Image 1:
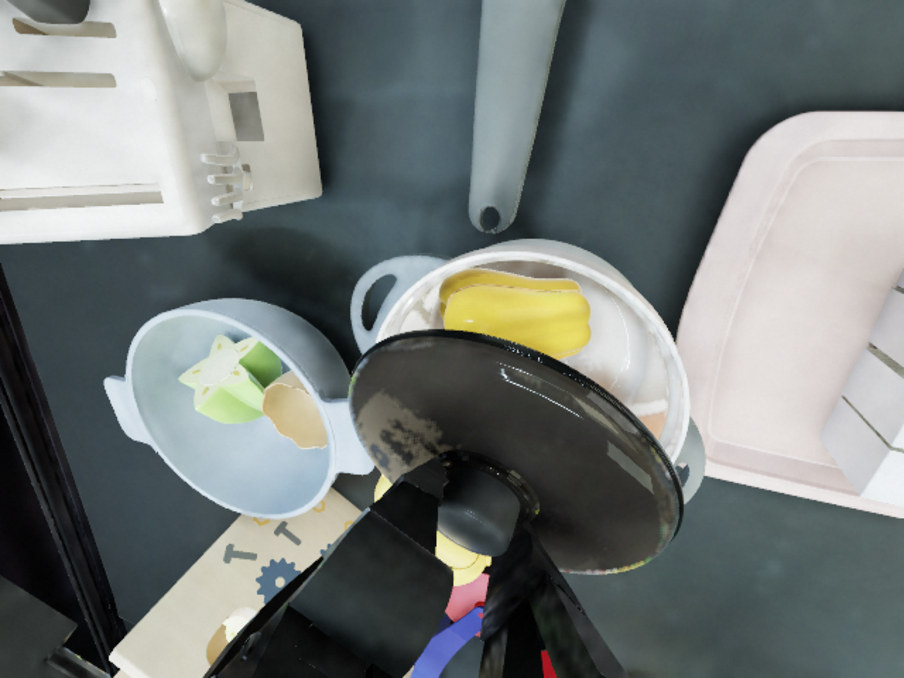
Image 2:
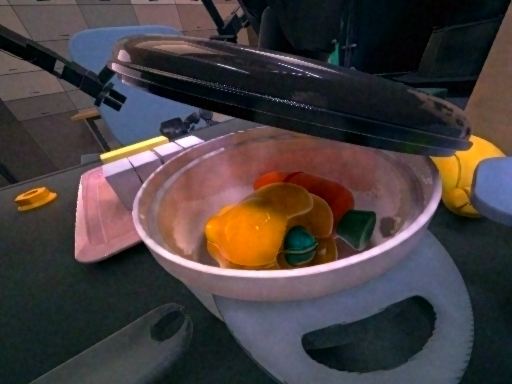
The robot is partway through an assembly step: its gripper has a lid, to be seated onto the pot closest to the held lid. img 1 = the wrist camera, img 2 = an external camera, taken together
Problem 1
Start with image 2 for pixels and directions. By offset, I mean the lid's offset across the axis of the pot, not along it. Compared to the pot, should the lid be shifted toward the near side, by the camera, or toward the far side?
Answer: Toward the near side, 4.2 mm.

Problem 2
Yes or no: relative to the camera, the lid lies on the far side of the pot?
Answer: Yes

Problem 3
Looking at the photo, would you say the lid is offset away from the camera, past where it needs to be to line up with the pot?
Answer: Yes

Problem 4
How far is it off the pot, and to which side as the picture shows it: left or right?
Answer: 7.6 mm to the right

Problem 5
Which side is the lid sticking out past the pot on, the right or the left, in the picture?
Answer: right

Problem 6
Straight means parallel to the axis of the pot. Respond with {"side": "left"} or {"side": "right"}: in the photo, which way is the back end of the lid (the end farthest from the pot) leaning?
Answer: {"side": "right"}

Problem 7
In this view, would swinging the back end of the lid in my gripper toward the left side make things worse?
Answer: No

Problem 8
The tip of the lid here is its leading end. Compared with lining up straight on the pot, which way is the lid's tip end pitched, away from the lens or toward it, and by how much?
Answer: Toward the lens, 6°
